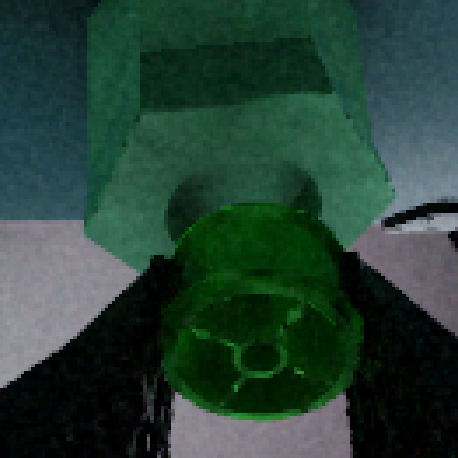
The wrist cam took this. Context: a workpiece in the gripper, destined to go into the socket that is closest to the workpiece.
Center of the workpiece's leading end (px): (259, 273)

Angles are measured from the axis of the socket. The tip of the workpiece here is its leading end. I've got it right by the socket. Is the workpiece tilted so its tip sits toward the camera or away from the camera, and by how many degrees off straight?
Tip away from the camera, 16.1°

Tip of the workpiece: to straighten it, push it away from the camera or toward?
Toward
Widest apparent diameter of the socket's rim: 158 px
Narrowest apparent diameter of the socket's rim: 106 px
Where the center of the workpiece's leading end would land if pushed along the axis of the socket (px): (245, 200)

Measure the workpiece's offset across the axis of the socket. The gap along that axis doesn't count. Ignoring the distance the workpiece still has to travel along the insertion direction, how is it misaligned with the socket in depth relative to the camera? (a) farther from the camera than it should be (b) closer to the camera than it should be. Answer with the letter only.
b

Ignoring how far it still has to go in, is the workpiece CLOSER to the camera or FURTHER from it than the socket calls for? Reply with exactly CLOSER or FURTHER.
CLOSER
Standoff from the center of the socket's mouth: 19.9 mm
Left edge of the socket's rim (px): (166, 230)
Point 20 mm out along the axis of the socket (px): (257, 288)
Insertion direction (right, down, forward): [-0.14, -0.71, 0.69]
